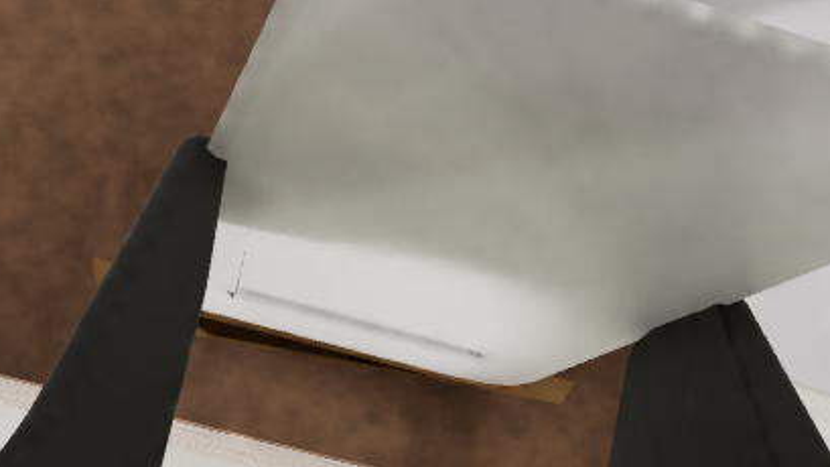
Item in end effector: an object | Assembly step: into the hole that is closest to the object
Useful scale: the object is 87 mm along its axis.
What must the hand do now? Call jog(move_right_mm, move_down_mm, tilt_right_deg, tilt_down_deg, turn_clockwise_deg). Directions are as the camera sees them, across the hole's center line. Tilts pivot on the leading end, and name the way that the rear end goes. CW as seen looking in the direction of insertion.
jog(1.8, -0.9, -3, 1, 0)
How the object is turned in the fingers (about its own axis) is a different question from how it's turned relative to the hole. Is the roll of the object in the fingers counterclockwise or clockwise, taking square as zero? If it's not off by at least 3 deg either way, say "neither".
neither
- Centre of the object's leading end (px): (329, 342)
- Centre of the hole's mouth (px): (333, 345)
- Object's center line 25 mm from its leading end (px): (394, 294)
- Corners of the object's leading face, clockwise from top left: (175, 298), (479, 379), (478, 385), (174, 304)
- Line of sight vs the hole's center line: 14 deg
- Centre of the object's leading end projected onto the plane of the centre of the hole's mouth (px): (318, 352)
